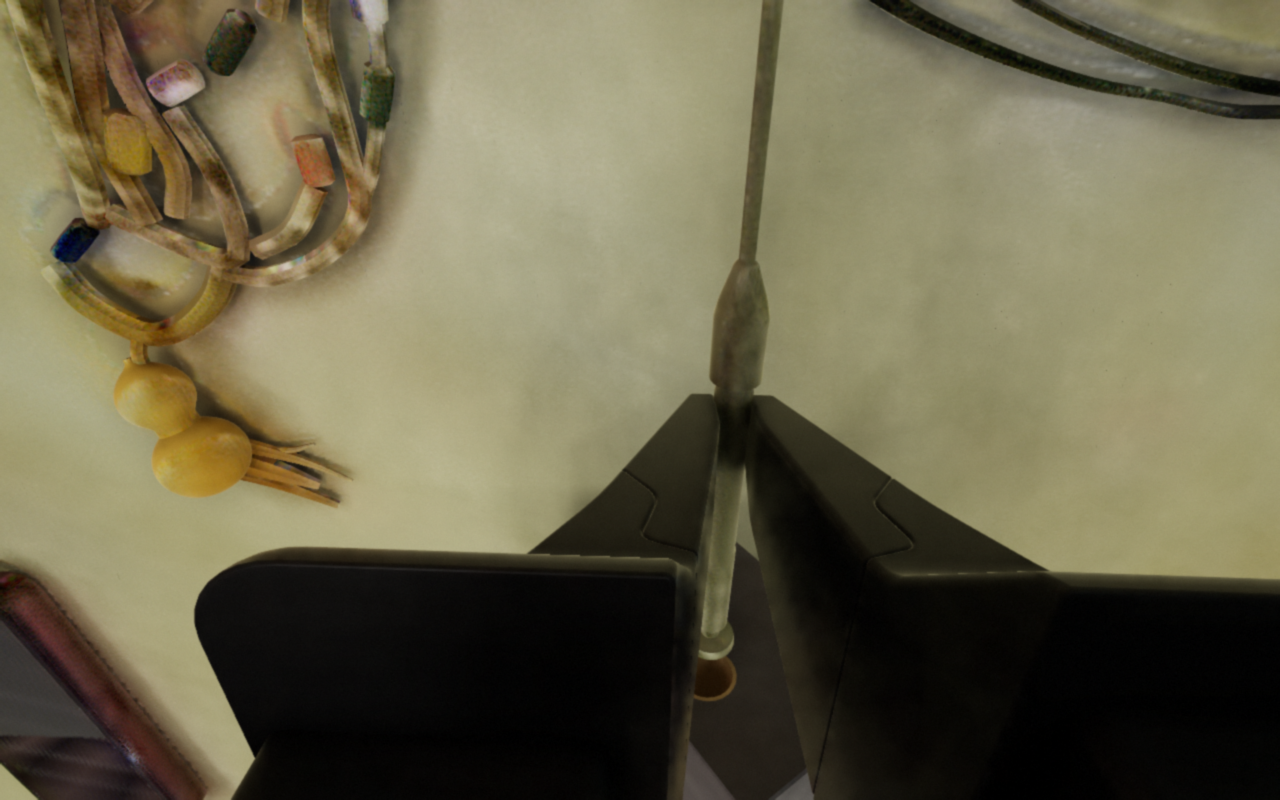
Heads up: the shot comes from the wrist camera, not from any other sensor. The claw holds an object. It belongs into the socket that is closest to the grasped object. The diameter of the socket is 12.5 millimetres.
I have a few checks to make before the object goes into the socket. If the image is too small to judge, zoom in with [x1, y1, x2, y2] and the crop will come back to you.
[560, 470, 850, 760]
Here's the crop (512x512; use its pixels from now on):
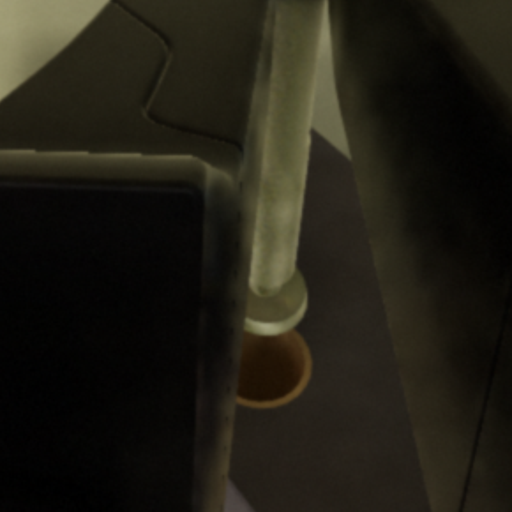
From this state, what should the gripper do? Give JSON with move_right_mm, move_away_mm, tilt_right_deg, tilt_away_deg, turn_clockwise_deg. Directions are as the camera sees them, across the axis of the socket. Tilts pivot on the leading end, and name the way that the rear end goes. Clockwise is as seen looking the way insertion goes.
{"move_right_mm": -0.1, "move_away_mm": 1.5, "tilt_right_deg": 0, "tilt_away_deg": 5, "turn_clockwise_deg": 0}
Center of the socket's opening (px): [257, 358]
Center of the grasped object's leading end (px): [262, 305]
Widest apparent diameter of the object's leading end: 83 px
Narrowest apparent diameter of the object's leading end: 71 px
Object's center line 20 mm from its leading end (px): [273, 201]
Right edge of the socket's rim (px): [305, 365]
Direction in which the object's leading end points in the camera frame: [0.00, 0.82, 0.57]
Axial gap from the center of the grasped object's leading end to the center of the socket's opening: 12.5 mm
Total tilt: 5 degrees
